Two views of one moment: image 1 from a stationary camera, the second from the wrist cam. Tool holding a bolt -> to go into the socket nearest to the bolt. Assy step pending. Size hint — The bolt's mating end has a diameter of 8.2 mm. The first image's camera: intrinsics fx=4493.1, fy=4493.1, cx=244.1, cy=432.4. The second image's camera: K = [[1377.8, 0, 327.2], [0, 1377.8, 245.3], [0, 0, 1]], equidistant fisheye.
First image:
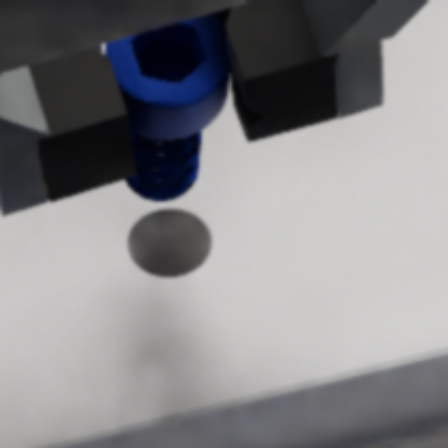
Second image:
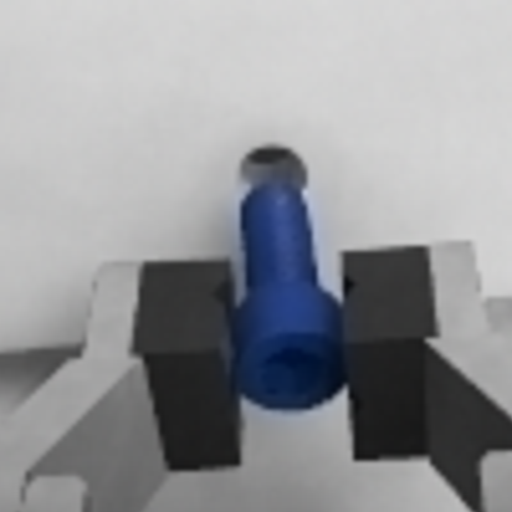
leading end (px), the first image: x=160, y=168
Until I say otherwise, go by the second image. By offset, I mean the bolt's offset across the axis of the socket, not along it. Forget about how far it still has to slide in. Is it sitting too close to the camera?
Yes
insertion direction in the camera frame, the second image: [-0.09, -0.48, 0.87]
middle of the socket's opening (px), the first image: x=169, y=242
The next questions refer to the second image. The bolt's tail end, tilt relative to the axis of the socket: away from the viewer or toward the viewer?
away
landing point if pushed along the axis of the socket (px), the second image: x=268, y=168
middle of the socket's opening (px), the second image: x=271, y=178
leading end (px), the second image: x=273, y=208
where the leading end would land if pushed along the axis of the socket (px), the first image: x=163, y=231
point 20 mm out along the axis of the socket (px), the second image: x=281, y=253
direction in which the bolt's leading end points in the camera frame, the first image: [-0.05, 0.37, 0.93]
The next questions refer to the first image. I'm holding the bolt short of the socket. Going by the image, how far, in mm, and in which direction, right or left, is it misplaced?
0.6 mm, left
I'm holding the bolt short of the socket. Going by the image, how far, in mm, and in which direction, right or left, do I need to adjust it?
0.6 mm, right
